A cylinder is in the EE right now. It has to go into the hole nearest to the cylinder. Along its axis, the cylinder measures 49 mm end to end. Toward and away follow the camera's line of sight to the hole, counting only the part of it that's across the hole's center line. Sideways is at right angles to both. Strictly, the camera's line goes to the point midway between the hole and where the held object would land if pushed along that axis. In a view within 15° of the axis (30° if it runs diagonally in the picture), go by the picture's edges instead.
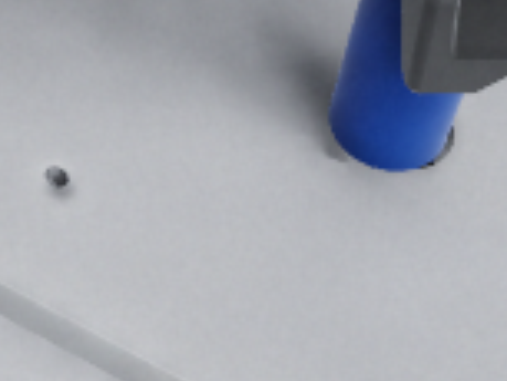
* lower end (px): (387, 122)
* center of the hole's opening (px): (393, 117)
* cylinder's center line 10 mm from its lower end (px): (397, 90)
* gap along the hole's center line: 4.6 mm
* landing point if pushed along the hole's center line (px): (375, 138)

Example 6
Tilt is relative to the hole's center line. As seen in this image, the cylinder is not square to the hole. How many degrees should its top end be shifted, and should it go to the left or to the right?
8 degrees, to the right

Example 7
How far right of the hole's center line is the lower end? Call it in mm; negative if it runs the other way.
-0.3

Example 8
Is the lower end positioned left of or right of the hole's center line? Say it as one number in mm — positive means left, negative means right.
0.3

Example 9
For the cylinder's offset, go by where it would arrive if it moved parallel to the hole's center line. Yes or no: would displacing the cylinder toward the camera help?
No

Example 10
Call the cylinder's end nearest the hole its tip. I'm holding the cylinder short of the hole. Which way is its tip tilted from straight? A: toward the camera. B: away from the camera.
B

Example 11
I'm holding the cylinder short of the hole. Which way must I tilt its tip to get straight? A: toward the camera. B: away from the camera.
A
